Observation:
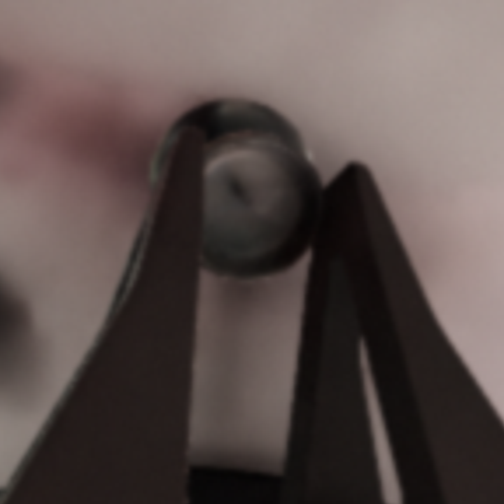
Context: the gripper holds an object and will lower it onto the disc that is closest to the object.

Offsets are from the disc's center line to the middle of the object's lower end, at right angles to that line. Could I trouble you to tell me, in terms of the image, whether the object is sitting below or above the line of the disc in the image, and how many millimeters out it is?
Below, 3.9 mm
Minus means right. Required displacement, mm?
2.2 mm
